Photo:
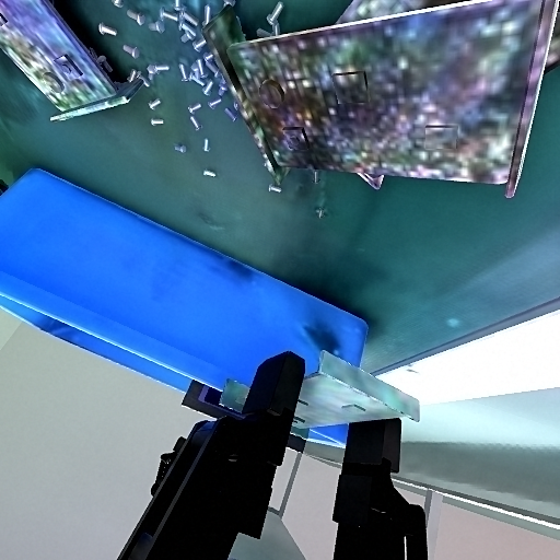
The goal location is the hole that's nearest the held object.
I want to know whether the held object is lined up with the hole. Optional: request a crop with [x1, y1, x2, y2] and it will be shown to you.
[150, 270, 410, 530]
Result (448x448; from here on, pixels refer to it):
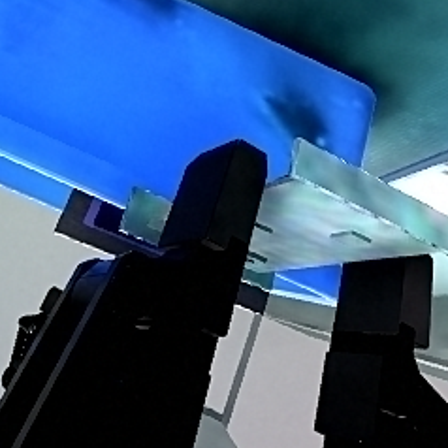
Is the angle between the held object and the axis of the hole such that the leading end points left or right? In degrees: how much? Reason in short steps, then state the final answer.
Leading end at (202, 240)
50 mm back along its center line: (335, 212)
If it were straight, that would be at (260, 236)
The difference has a component of 81.0 px right
At about 5.16 px/mm, that's 81.0 / 5.16 = 15.7 mm
Its tail end leans asin(15.7 / 50) = 18° that way, so its leading end points left
So: 18° left
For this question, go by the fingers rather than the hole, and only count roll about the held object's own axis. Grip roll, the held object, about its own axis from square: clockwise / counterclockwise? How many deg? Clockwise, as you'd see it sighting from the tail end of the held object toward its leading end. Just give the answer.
3° counterclockwise
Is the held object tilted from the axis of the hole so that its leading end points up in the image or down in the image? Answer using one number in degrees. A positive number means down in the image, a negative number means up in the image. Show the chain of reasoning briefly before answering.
Leading end at (202, 240)
50 mm back along its center line: (335, 212)
If it were straight, that would be at (260, 236)
The difference has a component of 25.3 px up in the image
At about 5.79 px/mm, that's 25.3 / 5.79 = 4.4 mm
Its tail end leans asin(4.4 / 50) = 5° that way, so its leading end points down in the image
So: 5
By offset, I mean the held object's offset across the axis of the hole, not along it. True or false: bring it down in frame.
False
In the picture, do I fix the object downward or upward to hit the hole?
Fix it upward in the picture.
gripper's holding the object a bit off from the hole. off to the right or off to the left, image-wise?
to the right
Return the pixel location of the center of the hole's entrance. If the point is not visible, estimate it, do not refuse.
(168, 231)
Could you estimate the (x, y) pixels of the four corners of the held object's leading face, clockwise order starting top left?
(132, 185), (276, 249), (268, 292), (117, 230)
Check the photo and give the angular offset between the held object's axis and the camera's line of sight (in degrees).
31
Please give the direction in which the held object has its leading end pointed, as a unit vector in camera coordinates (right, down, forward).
[-0.53, 0.39, 0.75]
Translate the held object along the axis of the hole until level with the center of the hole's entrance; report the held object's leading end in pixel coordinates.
(172, 242)
